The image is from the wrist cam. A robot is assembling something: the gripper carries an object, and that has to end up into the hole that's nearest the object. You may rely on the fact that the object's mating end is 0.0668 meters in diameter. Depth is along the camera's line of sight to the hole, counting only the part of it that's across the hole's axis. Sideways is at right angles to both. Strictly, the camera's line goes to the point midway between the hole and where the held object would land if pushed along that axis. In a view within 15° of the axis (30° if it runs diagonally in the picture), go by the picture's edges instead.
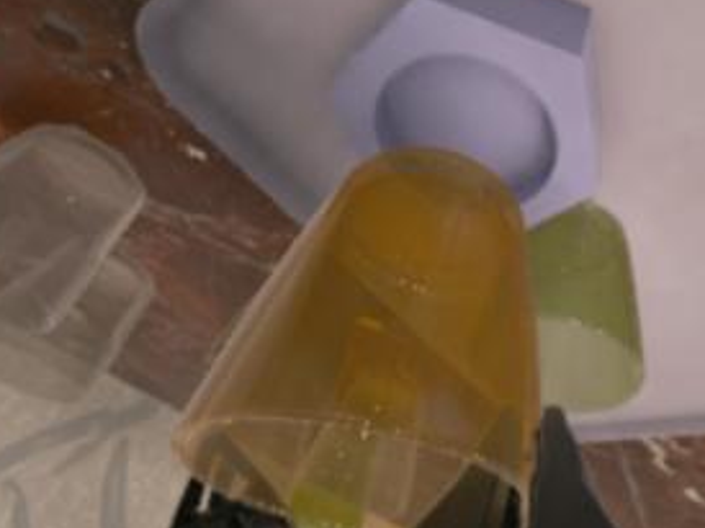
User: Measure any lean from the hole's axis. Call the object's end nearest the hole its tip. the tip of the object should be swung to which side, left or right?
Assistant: right
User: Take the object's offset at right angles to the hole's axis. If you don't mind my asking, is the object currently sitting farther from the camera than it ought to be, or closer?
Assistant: farther
